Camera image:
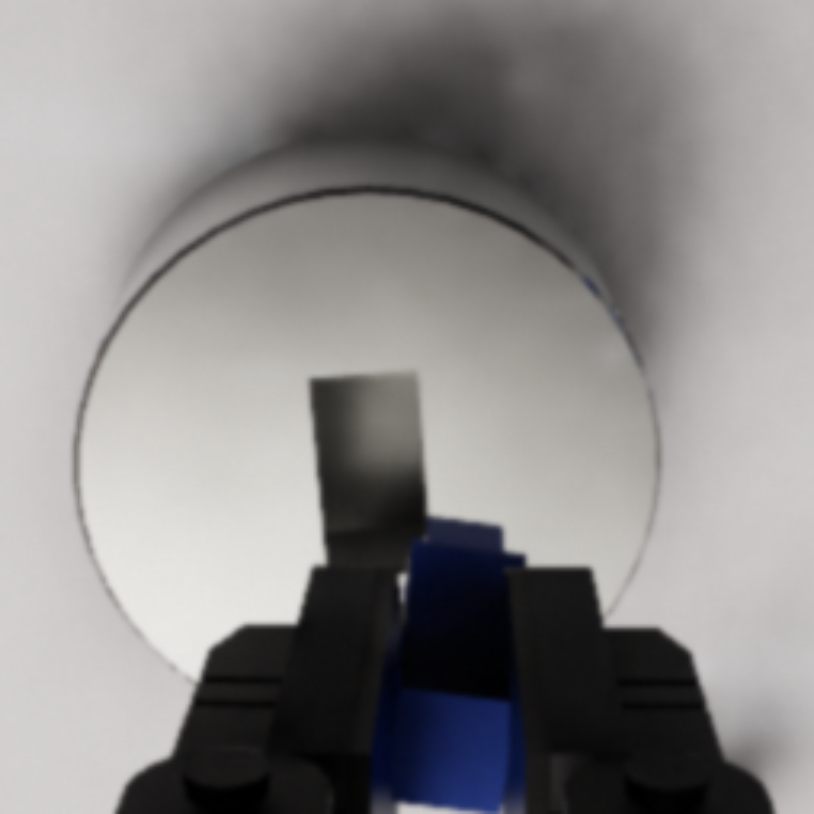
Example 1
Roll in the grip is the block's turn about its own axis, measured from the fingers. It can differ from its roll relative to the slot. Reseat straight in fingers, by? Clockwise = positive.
-8°
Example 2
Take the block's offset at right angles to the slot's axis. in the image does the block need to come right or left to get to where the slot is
left
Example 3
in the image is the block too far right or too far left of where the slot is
too far right
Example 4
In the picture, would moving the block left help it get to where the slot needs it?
Yes
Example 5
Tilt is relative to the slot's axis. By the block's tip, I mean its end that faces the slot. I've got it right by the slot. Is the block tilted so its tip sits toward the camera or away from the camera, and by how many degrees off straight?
Tip away from the camera, 2°
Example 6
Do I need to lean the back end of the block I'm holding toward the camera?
No.
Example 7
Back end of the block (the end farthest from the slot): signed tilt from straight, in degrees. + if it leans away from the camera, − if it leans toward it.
-2°
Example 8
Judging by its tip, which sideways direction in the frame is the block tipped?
Right
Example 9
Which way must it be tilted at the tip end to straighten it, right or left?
left
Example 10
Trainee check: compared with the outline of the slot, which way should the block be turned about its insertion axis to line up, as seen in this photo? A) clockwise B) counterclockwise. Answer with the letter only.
B
